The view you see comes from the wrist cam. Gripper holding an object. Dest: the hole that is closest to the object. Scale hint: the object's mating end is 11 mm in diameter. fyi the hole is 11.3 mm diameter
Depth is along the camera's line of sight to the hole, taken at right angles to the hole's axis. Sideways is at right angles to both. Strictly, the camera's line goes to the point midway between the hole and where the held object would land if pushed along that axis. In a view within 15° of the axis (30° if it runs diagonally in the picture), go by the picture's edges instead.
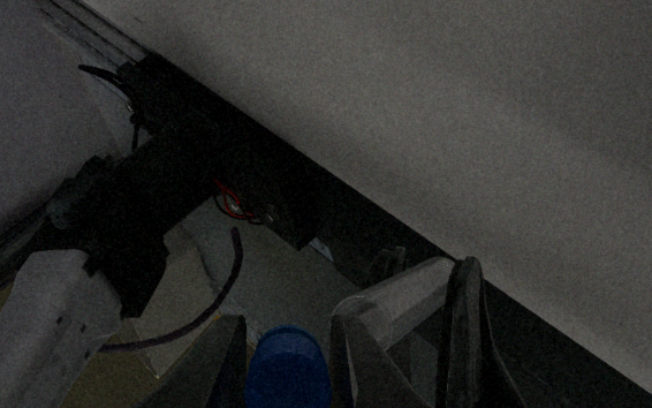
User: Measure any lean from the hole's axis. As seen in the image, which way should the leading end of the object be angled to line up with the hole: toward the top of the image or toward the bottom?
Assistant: bottom
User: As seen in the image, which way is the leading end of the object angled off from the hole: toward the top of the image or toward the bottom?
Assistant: top
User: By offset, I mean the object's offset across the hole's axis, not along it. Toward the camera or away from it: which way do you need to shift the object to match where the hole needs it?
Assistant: Toward
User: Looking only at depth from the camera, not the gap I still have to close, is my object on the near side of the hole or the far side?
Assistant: It's on the far side.
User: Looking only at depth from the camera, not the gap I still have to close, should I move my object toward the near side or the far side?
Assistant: Toward the near side.
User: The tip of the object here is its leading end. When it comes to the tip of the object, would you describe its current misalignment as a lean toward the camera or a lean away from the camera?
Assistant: Away
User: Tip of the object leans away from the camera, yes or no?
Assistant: Yes
